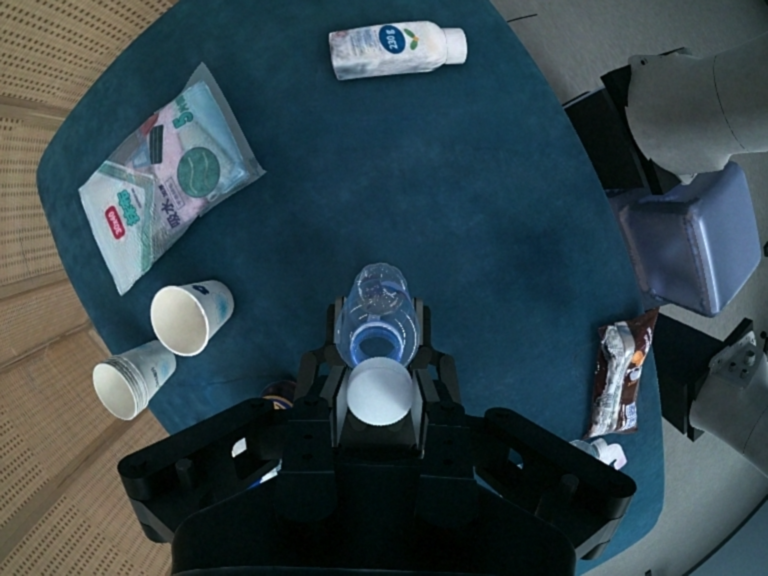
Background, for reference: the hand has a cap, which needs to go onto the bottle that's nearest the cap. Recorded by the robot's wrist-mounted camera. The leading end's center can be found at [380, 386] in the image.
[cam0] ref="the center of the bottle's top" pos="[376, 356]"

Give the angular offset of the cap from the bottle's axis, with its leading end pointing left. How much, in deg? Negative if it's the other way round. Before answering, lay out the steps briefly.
Leading end at [380, 386]
10 mm back along its center line: [379, 395]
If it were straight, that would be at [379, 397]
The difference has a component of 0.2 px left
At about 2.17 px/mm, that's 0.2 / 2.17 = 0.1 mm
Its back end leans asin(0.1 / 10) = 1° that way, so its leading end points right
Answer: -1
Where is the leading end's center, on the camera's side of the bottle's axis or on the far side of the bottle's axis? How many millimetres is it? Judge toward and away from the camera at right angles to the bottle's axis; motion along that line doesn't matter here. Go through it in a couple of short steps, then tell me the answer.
Leading end at [380, 386], bottle at [376, 356]
Gap along the axis ≈ 29.2 mm
Pushed straight on, it lands at [380, 361]
Its miss has a component of 4.9 px away from the camera
Scale that way ≈ 1.59 px/mm
Offset = 4.9 / 1.59 = 3.1 mm
Answer: far side, 3.1 mm
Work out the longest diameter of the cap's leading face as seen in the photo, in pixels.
65 px
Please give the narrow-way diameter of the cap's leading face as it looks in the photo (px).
57 px
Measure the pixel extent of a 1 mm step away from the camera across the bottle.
1.6
